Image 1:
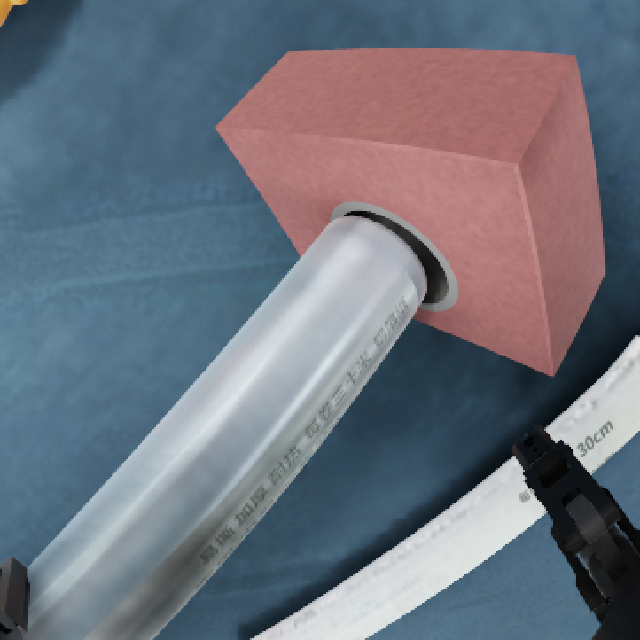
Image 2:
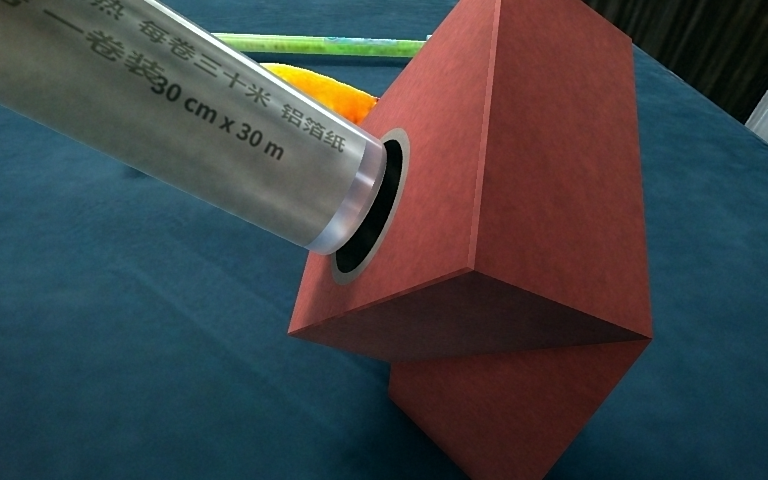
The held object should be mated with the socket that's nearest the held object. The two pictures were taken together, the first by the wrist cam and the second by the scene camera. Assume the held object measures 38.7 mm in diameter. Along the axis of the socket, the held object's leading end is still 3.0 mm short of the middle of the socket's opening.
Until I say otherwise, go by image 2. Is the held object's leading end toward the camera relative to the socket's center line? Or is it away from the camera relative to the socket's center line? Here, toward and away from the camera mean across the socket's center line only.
away
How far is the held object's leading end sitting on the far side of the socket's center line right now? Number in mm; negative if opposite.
+3.9
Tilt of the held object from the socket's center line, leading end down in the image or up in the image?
down
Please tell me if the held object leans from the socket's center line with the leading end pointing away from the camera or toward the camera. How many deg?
1 deg away
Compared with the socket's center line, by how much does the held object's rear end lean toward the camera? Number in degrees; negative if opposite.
+1
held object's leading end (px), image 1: (377, 259)
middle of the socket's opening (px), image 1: (392, 259)
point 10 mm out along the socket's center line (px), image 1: (376, 281)
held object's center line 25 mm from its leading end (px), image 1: (336, 314)
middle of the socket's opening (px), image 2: (365, 205)
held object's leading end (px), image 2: (353, 200)
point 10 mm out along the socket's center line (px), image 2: (335, 193)
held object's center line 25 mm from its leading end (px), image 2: (278, 158)
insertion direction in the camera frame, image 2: [0.87, 0.33, 0.36]
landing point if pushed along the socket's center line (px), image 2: (362, 203)
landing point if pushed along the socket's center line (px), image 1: (382, 252)
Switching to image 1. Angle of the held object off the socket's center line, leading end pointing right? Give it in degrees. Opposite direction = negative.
0
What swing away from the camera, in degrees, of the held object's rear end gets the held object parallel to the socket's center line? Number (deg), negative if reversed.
+7
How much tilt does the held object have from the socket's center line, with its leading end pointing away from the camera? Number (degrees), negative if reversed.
+7
